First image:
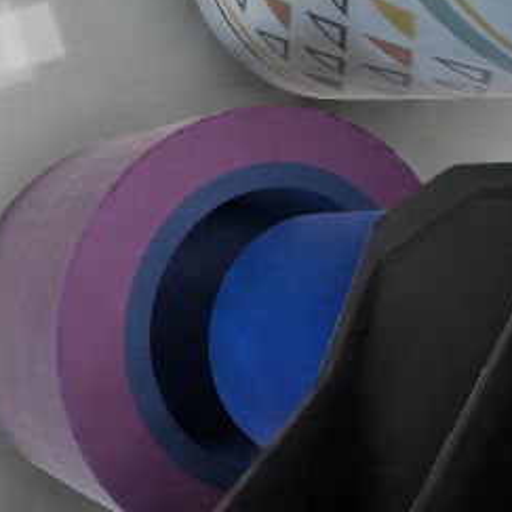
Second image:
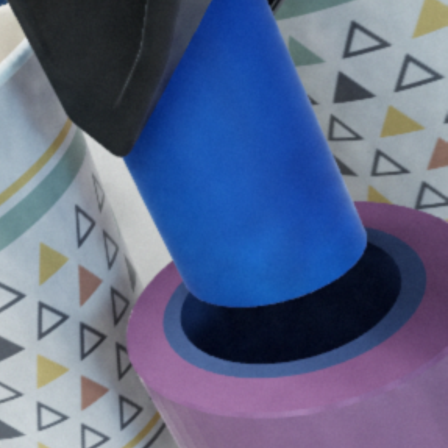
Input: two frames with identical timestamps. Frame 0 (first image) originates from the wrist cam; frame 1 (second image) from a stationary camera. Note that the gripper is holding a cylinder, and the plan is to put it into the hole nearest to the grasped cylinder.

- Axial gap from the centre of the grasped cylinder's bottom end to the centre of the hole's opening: 7.1 mm
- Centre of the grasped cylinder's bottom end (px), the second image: [270, 258]

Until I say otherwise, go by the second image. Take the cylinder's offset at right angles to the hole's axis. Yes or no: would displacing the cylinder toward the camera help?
Yes

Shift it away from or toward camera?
Toward
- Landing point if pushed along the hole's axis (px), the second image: [285, 289]
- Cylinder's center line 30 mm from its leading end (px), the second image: [205, 114]
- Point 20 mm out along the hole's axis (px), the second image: [239, 206]
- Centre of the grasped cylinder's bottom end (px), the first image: [314, 333]

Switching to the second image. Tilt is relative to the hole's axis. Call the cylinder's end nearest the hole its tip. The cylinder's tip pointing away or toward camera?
toward
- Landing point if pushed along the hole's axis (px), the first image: [291, 330]
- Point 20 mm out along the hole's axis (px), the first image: [350, 333]
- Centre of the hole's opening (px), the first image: [281, 325]
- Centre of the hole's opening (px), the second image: [281, 295]
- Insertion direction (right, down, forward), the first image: [-0.50, 0.17, 0.85]
